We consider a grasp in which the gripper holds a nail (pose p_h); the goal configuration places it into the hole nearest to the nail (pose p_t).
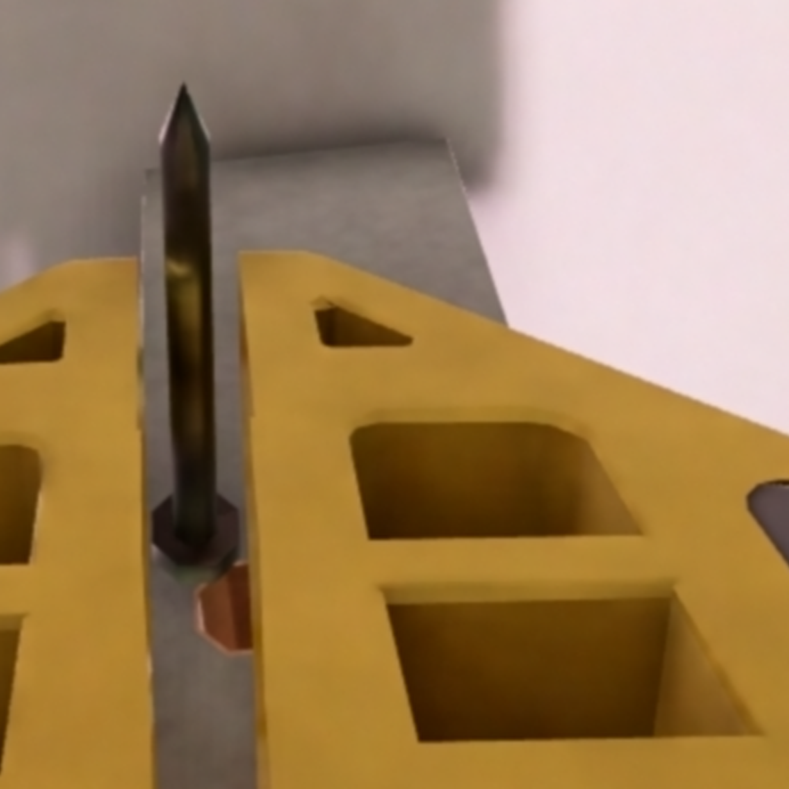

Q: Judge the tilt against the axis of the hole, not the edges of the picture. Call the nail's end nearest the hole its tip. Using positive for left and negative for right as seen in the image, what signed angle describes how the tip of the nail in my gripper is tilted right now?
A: 4.9°
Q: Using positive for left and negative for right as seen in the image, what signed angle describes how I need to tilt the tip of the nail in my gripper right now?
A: -4.9°
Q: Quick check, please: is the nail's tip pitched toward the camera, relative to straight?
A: No
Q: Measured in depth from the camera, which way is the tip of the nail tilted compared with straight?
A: Away from the camera
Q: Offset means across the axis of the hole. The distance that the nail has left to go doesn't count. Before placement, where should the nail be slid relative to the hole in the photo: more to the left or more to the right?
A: It should be slid more to the right.
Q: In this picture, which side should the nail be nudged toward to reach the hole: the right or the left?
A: It should be nudged toward the right.
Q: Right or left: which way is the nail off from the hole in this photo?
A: It's off to the left.
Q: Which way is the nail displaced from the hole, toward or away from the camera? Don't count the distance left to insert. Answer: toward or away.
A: toward
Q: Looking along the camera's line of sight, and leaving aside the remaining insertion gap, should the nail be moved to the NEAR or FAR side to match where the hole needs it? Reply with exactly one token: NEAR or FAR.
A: FAR
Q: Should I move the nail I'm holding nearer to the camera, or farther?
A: I should move it farther.
